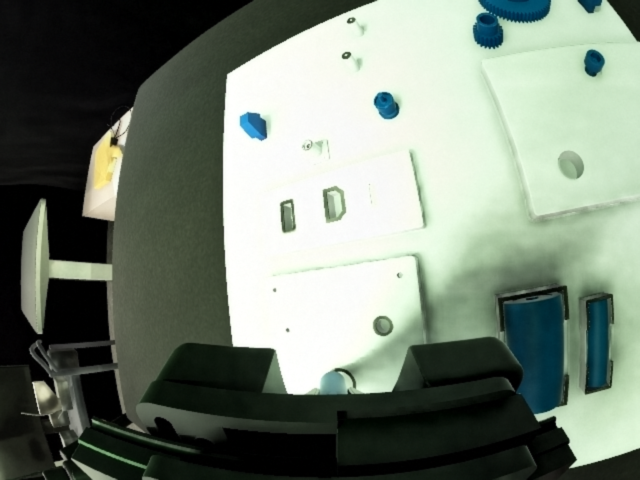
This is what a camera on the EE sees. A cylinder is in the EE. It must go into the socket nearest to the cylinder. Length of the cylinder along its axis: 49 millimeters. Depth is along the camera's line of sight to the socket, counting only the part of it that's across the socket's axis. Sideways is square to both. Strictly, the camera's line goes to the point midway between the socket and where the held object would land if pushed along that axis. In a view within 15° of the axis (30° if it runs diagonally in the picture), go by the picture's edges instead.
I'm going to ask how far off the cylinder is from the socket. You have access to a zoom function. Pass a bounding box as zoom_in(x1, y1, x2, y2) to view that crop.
zoom_in(280, 340, 380, 440)
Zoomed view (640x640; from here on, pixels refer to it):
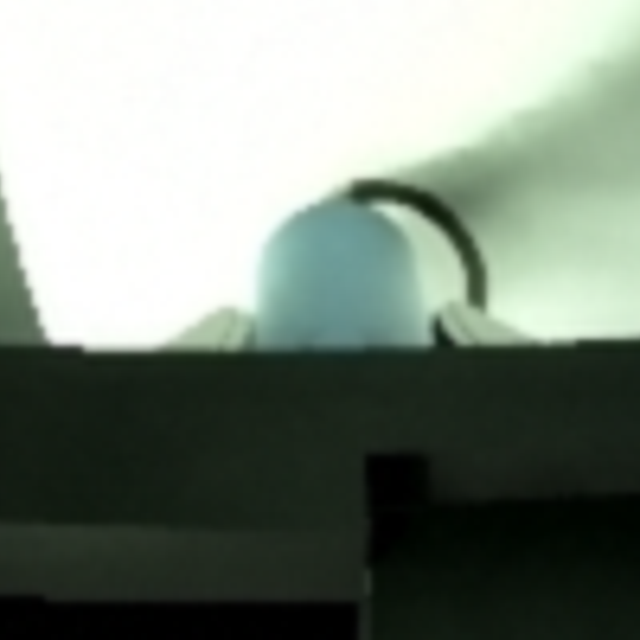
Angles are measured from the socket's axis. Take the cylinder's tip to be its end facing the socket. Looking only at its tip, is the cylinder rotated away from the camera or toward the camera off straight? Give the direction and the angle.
Away from the camera, 24°
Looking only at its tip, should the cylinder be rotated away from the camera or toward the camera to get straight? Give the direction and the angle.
Toward the camera, 24°
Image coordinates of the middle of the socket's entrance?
(388, 279)
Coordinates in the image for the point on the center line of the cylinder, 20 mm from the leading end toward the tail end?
(340, 336)
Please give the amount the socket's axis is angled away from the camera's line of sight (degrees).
32°
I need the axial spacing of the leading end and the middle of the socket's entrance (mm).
7.6 mm
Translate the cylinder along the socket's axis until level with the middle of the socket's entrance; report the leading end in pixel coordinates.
(370, 251)
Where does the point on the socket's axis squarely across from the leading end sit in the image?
(356, 304)
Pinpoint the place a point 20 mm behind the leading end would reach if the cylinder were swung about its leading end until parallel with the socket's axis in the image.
(237, 343)
